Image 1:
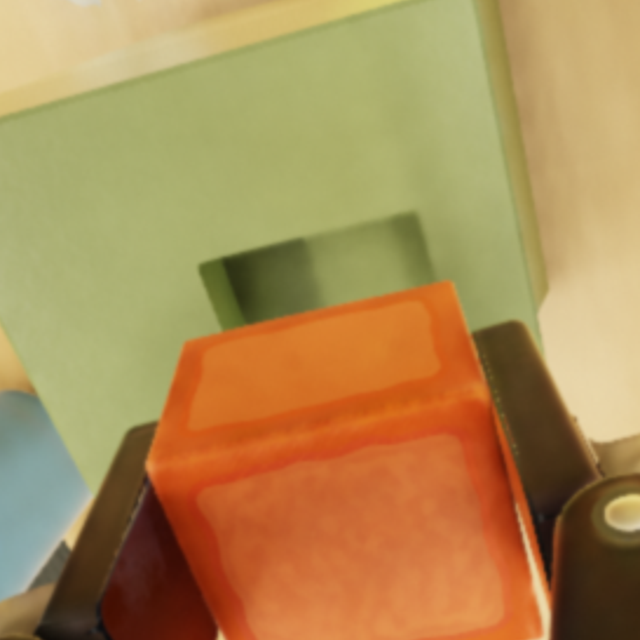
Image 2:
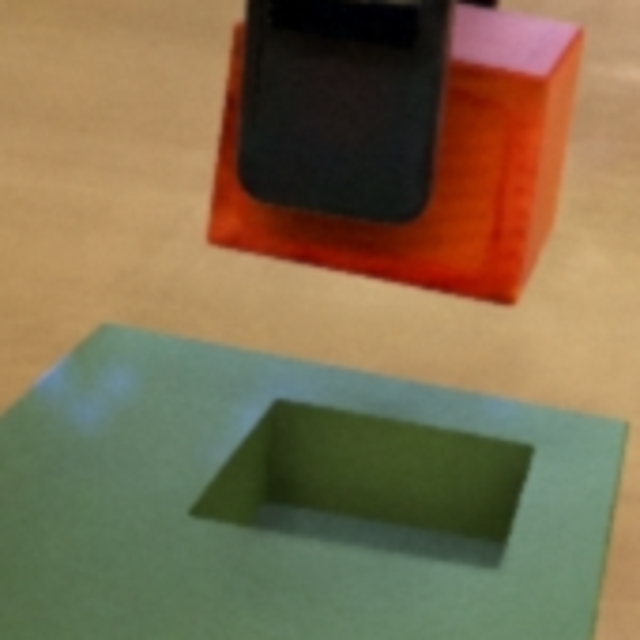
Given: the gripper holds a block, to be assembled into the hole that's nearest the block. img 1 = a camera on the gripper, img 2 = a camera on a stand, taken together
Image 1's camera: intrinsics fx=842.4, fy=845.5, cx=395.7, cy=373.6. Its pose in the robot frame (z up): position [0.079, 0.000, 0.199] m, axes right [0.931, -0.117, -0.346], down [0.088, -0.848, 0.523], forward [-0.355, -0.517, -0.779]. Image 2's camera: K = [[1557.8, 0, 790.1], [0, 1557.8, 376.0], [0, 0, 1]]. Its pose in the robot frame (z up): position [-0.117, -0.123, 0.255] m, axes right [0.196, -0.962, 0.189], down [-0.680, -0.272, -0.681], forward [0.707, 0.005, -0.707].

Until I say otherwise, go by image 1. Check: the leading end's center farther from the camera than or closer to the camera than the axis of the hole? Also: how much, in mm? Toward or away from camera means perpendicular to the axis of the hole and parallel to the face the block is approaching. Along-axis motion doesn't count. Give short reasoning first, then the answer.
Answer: Image 1: leading end at (352, 423), hole at (338, 336)
Image 2: leading end at (395, 236), hole at (377, 477)
Let g be the gap along the axis, d the offset away from image 1's camera, and s the offset to the right in image 1
s ≈ 2.2 mm
In image 1 it looks 12.4 mm out along the axis: 0.44 g + 0.9 d - 0.01 s = 12.4
In image 2 it looks 31.9 mm out along the axis: 0.89 g - 0.19 d + 0.42 s = 31.9
Solving: g = 34.2 mm, d = -2.9 mm
So: Closer, 2.9 mm
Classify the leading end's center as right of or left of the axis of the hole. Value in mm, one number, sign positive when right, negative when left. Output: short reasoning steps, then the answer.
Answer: Leading end at (352, 423), hole at (338, 336)
Gap along the axis ≈ 34.2 mm
Pushed straight in, it lands at (350, 320)
Its miss has a component of 12.1 px right
Scale that way ≈ 5.61 px/mm
Offset = 12.1 / 5.61 = 2.2 mm
So: 2.2
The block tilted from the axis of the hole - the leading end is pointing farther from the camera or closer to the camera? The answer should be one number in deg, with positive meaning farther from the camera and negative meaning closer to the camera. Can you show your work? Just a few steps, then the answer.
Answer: Leading end at (352, 423)
20 mm back along its center line: (356, 511)
If it were straight, that would be at (354, 511)
The difference has a component of 0.3 px farther from the camera
At about 6.59 px/mm, that's 0.3 / 6.59 = 0.0 mm
Its back end leans asin(0.0 / 20) = 0° that way
So: 0
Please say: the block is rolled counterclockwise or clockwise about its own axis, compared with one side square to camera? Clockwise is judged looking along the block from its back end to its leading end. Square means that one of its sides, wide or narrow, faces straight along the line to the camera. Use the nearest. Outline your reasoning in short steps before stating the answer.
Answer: Across its leading end, its midline runs from (228, 453) to (478, 393)
Square to the camera, that would run from (222, 429) to (480, 418)
So it's rolled about 13° counterclockwise
So: Counterclockwise
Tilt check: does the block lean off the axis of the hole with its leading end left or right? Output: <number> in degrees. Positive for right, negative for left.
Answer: -1
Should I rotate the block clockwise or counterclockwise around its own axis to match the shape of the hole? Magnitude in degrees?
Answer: Counterclockwise, 1°
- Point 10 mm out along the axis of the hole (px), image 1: (338, 362)
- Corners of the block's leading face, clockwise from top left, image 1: (181, 340), (451, 272), (501, 497), (269, 551)
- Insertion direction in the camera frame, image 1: [-0.06, -0.48, 0.87]
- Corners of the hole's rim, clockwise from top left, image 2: (272, 396), (536, 445), (498, 571), (185, 516)
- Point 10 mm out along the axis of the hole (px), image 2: (385, 412)
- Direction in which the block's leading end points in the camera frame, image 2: [-0.22, 0.91, 0.35]
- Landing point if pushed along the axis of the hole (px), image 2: (364, 465)
